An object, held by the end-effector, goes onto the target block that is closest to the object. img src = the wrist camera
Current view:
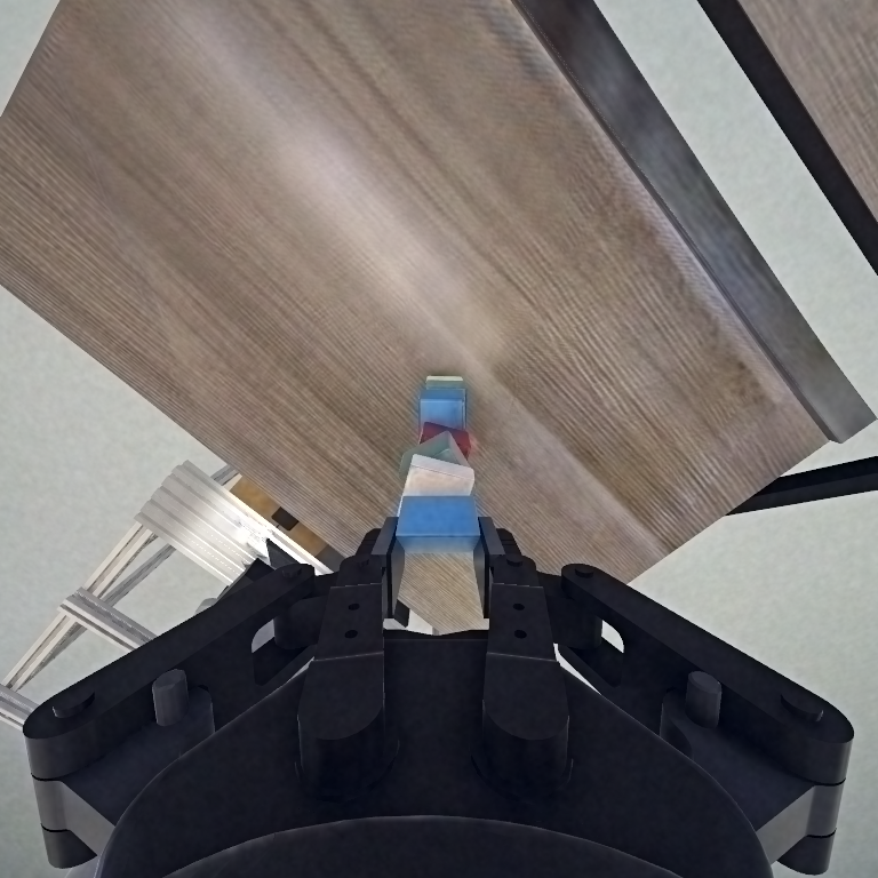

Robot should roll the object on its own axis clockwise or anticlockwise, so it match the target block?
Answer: clockwise
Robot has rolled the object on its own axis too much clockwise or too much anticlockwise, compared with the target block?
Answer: anticlockwise
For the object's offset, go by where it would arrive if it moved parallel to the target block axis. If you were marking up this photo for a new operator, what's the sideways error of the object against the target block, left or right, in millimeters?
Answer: Right, 2.1 mm
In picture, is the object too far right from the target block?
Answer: Yes
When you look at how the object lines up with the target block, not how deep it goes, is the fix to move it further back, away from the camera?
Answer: No
